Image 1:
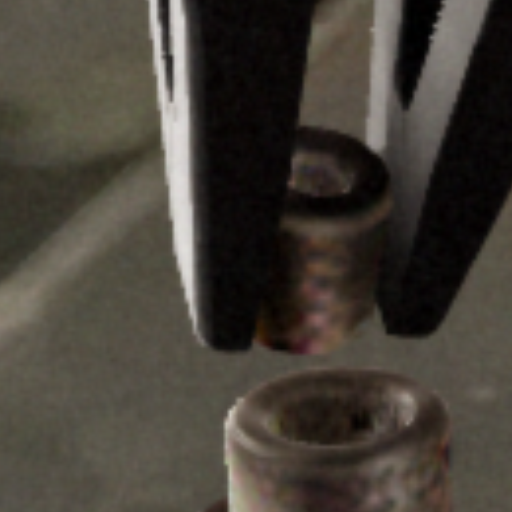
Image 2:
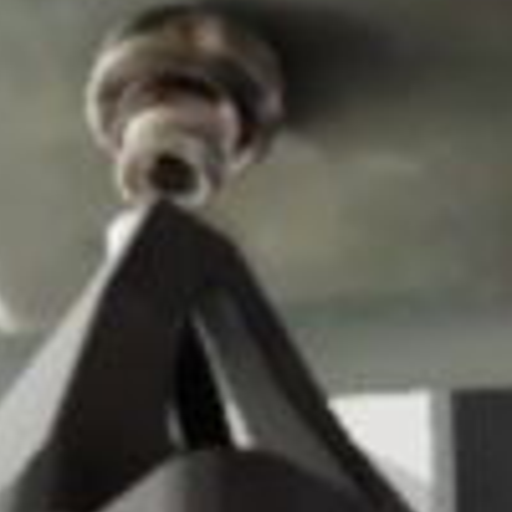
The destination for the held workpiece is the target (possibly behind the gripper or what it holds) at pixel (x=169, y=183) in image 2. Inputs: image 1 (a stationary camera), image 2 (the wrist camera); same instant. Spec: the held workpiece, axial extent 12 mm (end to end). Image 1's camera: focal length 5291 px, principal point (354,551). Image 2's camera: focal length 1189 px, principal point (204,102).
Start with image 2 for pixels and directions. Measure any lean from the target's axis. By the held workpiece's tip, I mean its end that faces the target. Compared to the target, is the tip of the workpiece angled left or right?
Left.
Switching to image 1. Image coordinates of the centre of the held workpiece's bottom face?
(293,310)
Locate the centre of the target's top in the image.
(337,409)
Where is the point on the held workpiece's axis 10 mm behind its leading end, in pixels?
(312,197)
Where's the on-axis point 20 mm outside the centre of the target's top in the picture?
(324,148)
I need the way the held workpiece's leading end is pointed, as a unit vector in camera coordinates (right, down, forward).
[-0.14, 0.75, 0.65]
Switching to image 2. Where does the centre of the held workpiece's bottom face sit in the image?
(147,229)
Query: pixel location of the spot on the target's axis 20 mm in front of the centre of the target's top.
(146,286)
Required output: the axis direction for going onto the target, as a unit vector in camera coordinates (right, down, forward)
[0.13, -0.63, 0.77]
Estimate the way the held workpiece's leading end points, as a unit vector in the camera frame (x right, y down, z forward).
[-0.16, -0.67, 0.72]
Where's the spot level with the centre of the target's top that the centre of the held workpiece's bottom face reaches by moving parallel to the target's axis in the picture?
(156,191)
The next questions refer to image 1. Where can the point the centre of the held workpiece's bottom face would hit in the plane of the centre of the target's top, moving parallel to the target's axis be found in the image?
(299,411)
